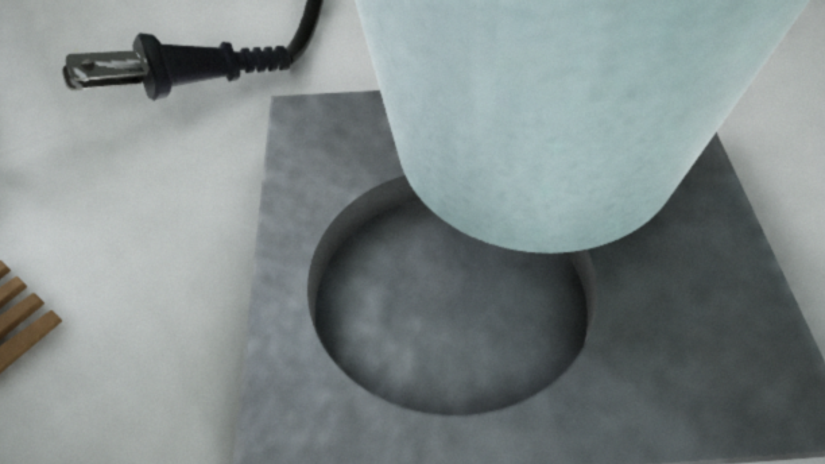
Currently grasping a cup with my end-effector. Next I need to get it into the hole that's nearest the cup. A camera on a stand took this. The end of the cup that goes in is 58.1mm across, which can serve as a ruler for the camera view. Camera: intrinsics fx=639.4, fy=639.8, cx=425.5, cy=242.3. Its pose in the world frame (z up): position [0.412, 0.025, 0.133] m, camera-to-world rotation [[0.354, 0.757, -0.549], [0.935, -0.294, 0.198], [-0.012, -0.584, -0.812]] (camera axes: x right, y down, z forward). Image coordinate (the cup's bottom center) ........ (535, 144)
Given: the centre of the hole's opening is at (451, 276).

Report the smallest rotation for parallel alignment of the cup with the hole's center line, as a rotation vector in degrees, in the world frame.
[-1, 0, 0]
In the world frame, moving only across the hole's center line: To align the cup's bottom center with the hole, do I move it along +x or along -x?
+x
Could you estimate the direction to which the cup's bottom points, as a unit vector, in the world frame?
[0.00, 0.01, -1.00]
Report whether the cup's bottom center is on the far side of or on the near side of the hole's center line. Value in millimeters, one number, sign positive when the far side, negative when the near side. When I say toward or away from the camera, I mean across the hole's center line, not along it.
22
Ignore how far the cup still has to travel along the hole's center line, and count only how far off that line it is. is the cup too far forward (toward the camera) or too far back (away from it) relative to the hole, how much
too far back, 22 mm
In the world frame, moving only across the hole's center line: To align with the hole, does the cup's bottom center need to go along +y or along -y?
-y
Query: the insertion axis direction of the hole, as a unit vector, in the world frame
[0.00, 0.00, -1.00]
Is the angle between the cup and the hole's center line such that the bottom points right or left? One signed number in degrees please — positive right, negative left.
1
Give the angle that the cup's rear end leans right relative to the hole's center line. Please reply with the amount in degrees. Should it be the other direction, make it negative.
-1
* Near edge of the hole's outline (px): (430, 413)
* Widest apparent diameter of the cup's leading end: 277 px
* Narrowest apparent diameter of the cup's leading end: 199 px
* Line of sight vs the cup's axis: 44°
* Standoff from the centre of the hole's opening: 18 mm
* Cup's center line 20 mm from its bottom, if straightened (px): (549, 64)
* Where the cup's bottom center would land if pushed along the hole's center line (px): (525, 200)
